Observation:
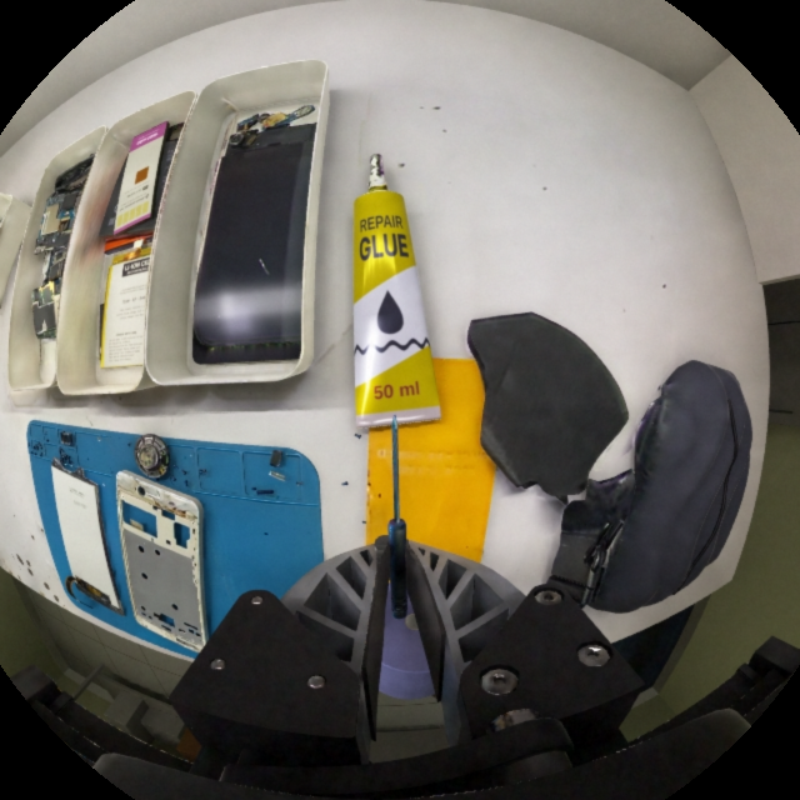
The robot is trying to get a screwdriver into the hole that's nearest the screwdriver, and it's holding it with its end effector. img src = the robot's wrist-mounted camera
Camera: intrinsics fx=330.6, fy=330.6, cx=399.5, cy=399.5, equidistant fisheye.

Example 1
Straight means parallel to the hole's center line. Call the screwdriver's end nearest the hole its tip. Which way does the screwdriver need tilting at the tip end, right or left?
Left
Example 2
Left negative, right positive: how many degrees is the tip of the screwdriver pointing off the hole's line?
5°
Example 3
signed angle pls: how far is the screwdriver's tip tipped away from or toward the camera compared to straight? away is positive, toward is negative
-10°
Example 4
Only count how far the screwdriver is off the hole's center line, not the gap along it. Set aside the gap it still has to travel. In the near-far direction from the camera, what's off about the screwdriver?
It's too near the camera.
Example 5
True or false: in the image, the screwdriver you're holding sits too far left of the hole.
True
